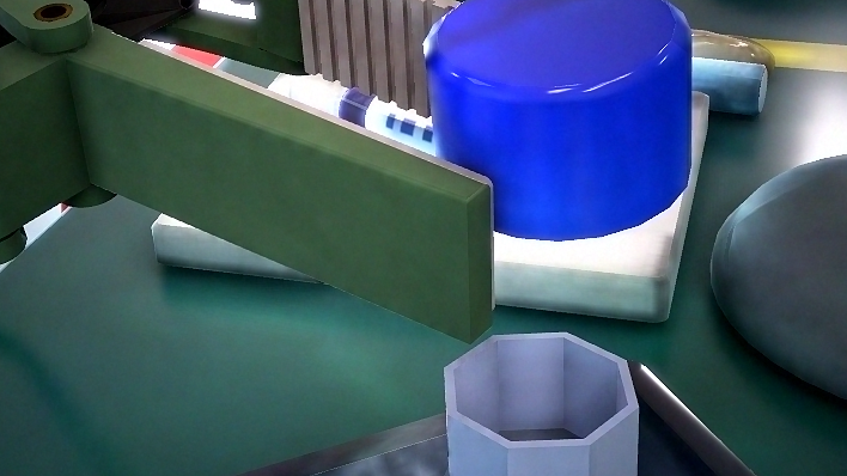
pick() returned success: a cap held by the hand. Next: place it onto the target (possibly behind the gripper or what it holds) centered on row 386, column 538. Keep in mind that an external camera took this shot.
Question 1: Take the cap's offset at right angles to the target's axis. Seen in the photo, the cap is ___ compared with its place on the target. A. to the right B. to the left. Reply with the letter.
A
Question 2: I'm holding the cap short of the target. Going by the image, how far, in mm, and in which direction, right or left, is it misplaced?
3.5 mm, right
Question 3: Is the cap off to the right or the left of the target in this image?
The right
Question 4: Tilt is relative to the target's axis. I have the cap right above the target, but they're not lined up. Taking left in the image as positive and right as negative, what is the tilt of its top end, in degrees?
3°
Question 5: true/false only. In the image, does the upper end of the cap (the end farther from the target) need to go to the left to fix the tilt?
false
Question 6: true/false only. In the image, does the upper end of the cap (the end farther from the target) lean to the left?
true
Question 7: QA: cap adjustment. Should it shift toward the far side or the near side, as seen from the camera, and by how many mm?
Near side, 5.7 mm
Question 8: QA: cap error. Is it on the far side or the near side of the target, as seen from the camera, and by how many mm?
Far side, 5.7 mm
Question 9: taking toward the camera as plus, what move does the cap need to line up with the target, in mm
+5.7 mm
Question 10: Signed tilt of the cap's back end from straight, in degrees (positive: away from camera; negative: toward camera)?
-5°
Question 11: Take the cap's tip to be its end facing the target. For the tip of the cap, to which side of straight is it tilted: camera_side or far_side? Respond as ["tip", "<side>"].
["tip", "far_side"]
